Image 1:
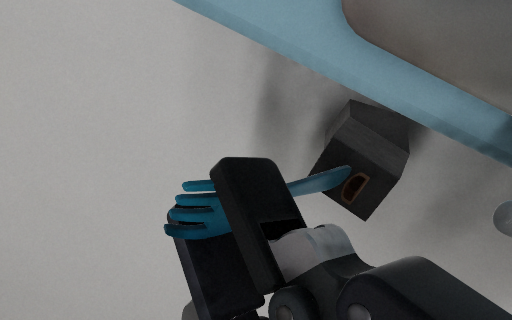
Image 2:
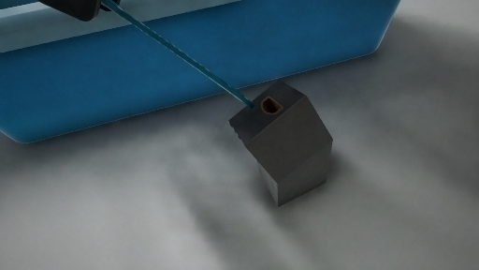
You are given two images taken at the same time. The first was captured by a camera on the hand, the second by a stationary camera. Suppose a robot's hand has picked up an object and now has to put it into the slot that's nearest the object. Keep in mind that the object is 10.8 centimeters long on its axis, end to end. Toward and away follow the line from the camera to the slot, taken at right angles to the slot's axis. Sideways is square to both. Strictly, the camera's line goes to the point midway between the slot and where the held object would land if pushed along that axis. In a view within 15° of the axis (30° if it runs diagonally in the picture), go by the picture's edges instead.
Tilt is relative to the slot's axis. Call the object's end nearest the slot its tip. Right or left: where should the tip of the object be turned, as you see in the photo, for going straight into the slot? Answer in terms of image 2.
left

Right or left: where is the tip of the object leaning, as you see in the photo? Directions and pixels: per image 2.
right

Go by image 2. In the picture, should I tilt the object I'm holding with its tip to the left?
Yes

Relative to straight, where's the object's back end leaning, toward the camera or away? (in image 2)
It's leaning away from the camera.

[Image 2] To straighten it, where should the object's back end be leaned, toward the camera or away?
It should be leaned toward the camera.

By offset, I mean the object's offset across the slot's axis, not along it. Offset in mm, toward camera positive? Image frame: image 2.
-5.5 mm

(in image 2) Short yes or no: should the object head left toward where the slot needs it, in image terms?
No
